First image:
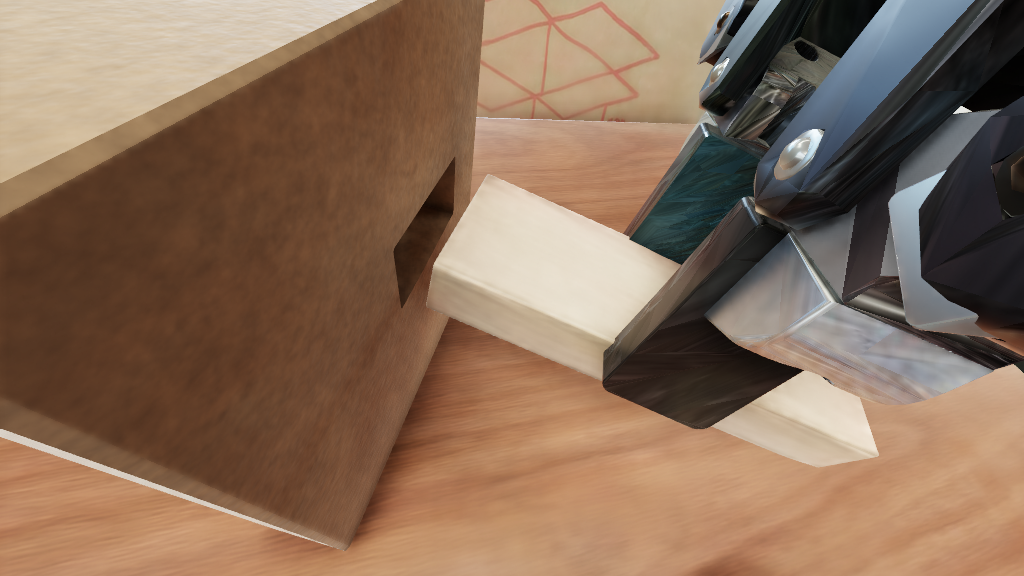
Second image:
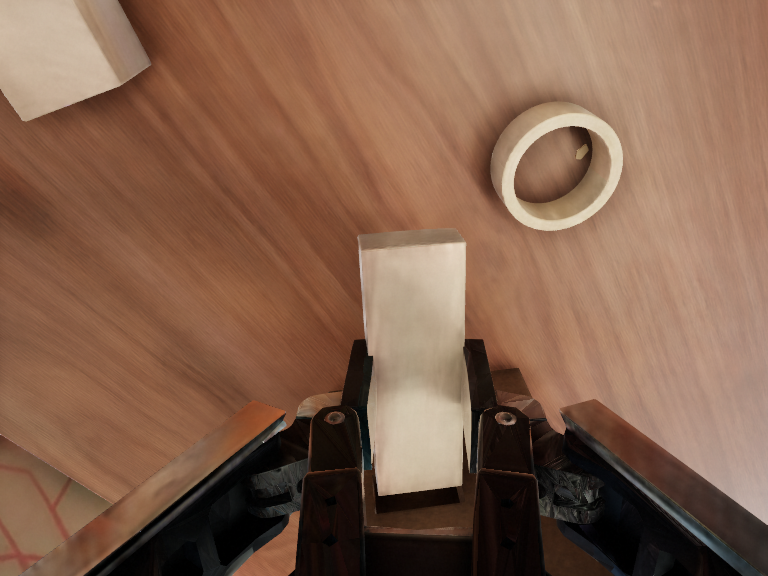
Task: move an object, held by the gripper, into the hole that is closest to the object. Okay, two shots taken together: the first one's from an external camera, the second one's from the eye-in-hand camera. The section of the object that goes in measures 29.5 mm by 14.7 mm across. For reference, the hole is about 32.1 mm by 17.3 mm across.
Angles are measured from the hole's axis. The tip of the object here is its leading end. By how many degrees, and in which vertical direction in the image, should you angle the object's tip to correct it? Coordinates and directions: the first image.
8° down
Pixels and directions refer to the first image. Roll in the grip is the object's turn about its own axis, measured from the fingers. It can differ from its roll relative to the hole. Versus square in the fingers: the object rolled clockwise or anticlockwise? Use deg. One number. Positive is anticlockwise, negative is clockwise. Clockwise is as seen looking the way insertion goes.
+10
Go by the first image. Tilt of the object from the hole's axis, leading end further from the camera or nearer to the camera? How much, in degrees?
nearer, 5°
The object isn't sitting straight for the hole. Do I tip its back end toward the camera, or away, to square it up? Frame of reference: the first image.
Toward
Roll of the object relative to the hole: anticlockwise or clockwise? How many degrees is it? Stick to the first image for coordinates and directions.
anticlockwise, 2°
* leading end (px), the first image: [457, 236]
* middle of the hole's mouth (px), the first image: [429, 228]
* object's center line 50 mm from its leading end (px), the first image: [667, 326]
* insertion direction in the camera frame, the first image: [-0.96, -0.27, 0.03]
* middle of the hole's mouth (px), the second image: [417, 486]
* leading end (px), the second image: [417, 476]
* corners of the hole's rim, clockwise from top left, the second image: [371, 472], [455, 461], [465, 501], [375, 514]
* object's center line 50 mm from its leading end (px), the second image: [412, 356]
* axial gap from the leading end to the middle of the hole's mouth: 6 mm
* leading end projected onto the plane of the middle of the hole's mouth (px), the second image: [418, 487]
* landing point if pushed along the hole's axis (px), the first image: [429, 229]
